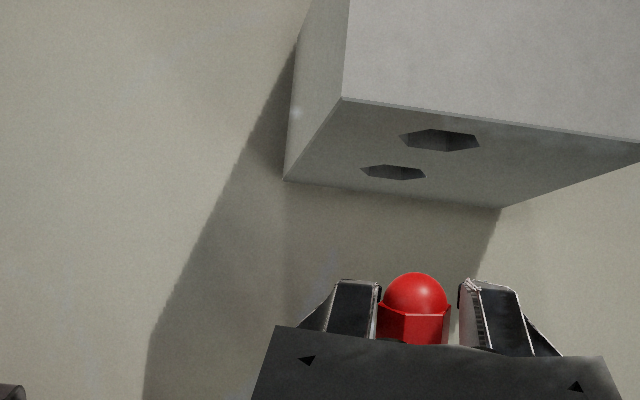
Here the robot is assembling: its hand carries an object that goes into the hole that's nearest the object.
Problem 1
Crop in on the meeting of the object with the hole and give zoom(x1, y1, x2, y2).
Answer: zoom(200, 20, 560, 380)
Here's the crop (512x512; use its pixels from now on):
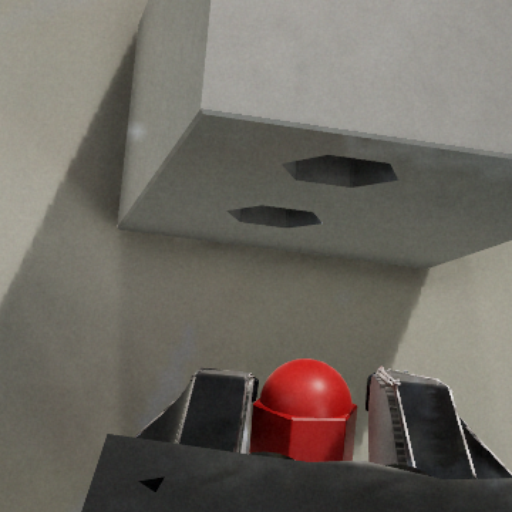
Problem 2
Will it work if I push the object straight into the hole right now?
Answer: Not yet. Swing the object's tail end 19° toward the camera, pivoting on its leading end. Shift the object 2.6 mm right and 5.7 mm away from the camera. Then push it straight in.
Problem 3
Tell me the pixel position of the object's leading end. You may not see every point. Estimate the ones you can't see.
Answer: x=309, y=360
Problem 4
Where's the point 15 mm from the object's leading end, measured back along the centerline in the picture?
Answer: x=300, y=457
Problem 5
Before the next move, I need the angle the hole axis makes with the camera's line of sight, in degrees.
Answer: 75°
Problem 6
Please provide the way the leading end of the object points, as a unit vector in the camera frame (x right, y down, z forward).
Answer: [0.06, -0.99, -0.16]
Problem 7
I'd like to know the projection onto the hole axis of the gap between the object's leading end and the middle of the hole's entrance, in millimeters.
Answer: 30.2 mm
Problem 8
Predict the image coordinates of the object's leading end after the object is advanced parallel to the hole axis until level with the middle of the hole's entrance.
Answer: x=324, y=161
